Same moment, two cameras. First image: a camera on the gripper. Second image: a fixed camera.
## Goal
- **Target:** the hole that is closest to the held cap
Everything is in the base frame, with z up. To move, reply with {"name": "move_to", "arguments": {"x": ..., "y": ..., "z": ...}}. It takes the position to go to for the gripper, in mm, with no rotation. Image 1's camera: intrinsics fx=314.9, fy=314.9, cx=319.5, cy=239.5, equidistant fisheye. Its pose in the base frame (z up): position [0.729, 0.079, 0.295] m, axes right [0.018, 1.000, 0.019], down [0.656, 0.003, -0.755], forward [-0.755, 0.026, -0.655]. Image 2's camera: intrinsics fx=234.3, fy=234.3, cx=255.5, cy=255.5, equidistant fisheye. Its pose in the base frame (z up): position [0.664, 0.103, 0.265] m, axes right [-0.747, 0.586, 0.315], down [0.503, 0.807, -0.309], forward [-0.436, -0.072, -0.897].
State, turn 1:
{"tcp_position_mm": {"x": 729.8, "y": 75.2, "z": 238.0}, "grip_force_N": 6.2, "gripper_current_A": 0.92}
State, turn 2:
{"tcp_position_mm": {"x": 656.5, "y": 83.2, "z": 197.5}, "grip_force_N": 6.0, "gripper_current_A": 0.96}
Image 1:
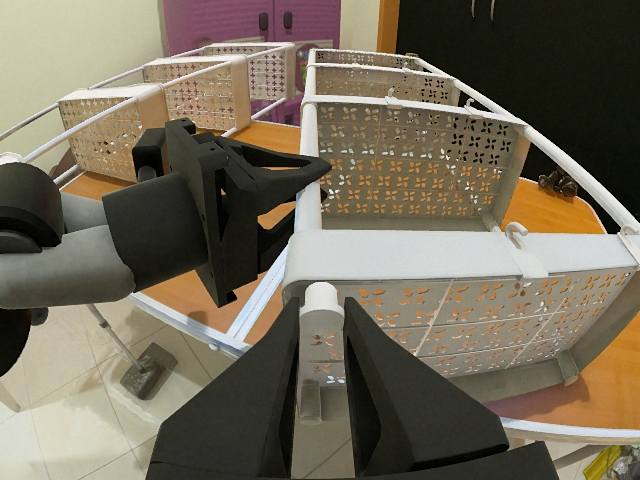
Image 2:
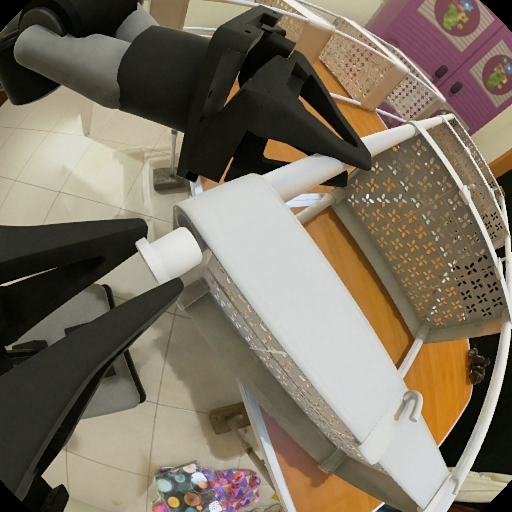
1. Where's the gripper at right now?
{"x": 656.5, "y": 83.2, "z": 197.5}

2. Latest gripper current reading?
0.96 A

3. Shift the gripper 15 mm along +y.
{"name": "move_to", "arguments": {"x": 656.5, "y": 98.2, "z": 197.5}}

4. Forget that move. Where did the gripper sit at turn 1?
{"x": 729.8, "y": 75.2, "z": 238.0}
